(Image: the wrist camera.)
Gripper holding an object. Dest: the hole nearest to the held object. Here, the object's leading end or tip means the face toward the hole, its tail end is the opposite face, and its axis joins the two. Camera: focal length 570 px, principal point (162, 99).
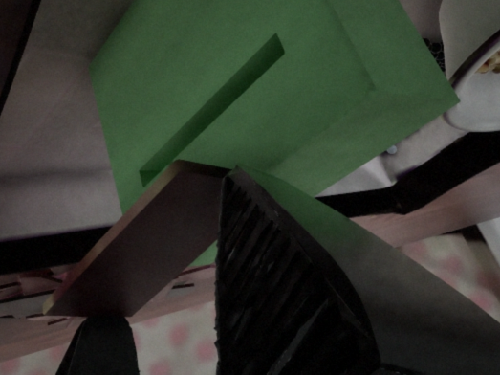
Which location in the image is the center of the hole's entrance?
(200, 121)

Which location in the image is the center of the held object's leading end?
(193, 257)

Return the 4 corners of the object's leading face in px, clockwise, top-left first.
(130, 307), (271, 180), (275, 190), (131, 317)

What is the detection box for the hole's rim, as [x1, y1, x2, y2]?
[138, 32, 285, 188]

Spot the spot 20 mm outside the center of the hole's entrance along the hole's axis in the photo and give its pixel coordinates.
(129, 116)

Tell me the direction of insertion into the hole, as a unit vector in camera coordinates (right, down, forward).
[0.83, 0.07, 0.55]

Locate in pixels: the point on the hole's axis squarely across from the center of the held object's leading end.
(180, 119)

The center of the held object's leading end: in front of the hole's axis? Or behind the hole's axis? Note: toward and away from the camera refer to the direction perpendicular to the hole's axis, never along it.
in front

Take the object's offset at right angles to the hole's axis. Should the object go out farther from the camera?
Yes

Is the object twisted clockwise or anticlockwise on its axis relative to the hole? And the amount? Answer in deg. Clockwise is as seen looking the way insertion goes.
anticlockwise, 7°

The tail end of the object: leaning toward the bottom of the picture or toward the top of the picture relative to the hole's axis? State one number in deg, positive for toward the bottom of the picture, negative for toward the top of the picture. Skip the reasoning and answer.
-8

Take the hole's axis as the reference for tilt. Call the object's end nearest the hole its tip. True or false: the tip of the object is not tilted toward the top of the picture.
True

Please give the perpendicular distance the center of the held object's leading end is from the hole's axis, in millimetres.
31.7 mm
